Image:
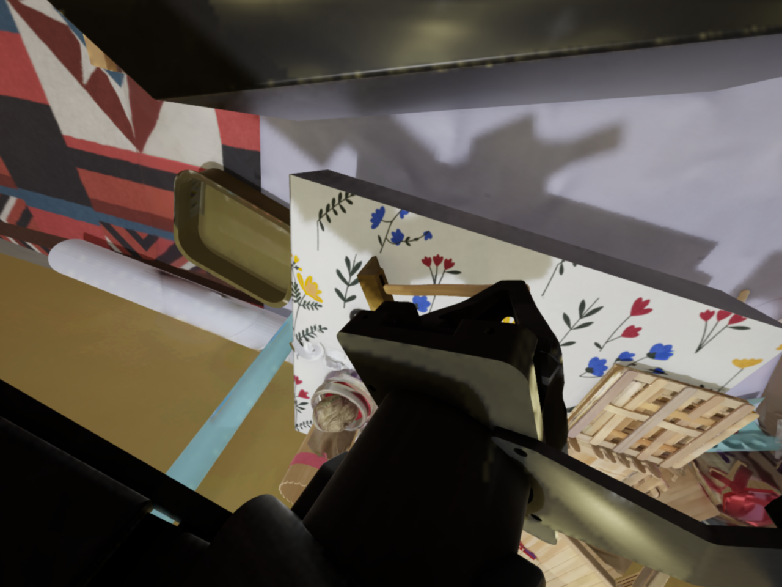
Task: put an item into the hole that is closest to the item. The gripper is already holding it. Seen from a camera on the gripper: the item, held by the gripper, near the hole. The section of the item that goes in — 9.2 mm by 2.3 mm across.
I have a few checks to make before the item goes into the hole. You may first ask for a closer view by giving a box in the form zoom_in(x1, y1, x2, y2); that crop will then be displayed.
zoom_in(340, 260, 440, 360)
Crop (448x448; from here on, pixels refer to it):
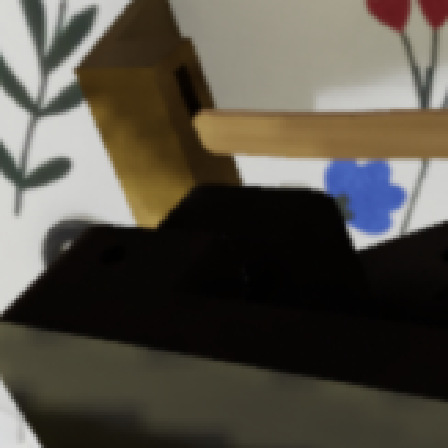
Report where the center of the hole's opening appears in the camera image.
[188, 91]
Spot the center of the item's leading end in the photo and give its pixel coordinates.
[201, 131]
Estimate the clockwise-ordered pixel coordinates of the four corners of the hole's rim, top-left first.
[173, 71], [184, 63], [202, 111], [191, 120]
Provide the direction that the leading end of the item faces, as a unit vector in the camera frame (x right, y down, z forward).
[-0.77, -0.02, 0.64]
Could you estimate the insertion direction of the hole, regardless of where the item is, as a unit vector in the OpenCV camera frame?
[-0.76, -0.02, 0.64]
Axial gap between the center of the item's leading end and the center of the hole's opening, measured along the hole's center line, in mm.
5 mm
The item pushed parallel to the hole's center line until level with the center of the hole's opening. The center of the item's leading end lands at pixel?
[181, 131]
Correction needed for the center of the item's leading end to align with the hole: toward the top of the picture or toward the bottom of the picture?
up
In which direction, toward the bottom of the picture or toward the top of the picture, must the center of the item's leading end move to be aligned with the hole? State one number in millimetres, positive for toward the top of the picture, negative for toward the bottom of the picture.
8
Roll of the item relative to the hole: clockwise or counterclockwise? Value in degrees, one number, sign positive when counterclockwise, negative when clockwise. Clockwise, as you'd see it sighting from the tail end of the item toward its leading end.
4.8
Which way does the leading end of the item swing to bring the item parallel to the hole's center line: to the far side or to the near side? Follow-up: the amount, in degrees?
far side, 0.5 degrees
